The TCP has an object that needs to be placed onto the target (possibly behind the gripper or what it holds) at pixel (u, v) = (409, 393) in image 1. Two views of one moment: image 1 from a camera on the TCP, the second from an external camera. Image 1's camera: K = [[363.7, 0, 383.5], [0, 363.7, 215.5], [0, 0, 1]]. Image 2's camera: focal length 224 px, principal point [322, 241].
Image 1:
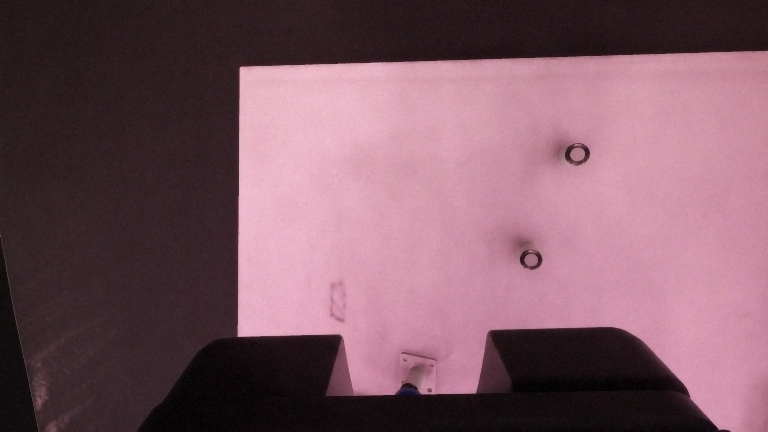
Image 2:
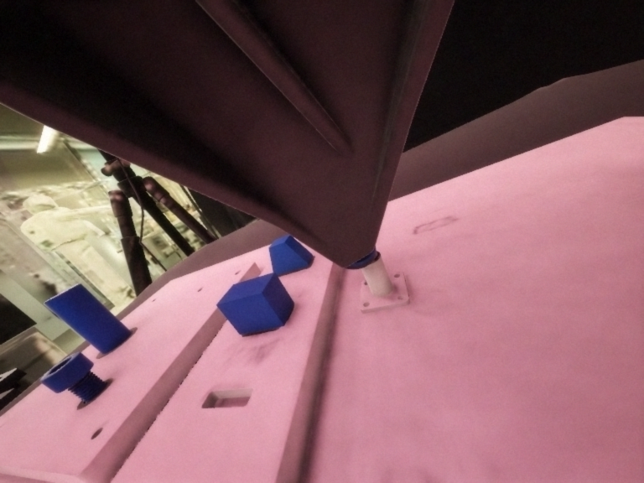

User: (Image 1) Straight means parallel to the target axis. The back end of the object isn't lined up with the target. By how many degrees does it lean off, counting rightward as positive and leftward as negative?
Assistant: +10.5°
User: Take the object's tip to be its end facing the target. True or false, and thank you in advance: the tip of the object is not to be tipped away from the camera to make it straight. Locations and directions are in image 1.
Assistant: True
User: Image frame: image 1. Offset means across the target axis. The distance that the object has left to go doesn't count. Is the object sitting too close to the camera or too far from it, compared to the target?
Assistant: Too far
